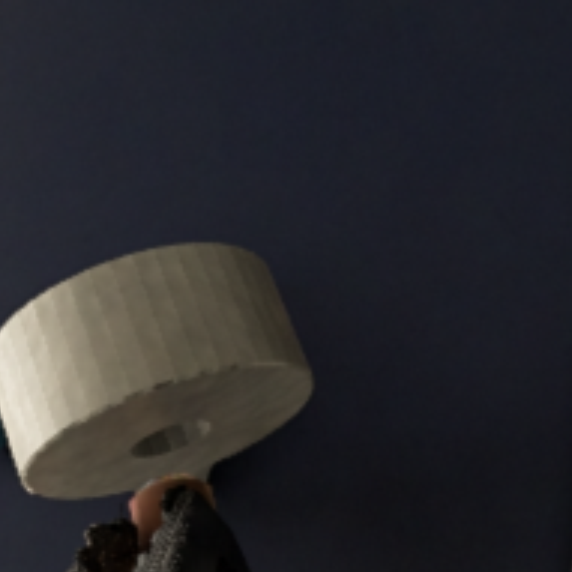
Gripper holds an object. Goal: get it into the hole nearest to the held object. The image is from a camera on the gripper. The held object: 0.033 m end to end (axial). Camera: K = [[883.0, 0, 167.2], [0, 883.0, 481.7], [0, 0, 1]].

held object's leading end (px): (168, 486)
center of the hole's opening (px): (170, 439)
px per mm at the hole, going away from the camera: 1.4
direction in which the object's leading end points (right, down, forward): [-0.20, -0.90, 0.39]
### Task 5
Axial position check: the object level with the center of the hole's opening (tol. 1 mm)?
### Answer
no
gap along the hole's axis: 10.1 mm
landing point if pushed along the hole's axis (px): (151, 439)
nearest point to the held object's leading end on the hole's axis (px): (187, 485)
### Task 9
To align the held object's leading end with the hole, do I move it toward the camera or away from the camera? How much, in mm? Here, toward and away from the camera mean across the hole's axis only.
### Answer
away, 4.3 mm
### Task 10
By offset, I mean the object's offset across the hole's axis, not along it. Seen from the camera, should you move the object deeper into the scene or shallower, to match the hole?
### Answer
Deeper
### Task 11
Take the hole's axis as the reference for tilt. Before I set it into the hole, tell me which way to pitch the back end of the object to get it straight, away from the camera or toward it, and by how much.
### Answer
Away from the camera by 9°
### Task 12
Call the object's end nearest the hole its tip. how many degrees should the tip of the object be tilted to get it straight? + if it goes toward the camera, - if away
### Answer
+9°
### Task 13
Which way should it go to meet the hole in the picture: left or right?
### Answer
Right
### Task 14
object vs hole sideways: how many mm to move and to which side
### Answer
3.6 mm, right
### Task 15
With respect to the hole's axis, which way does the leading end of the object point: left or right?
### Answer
right
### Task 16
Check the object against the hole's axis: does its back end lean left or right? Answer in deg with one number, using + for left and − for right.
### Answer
6
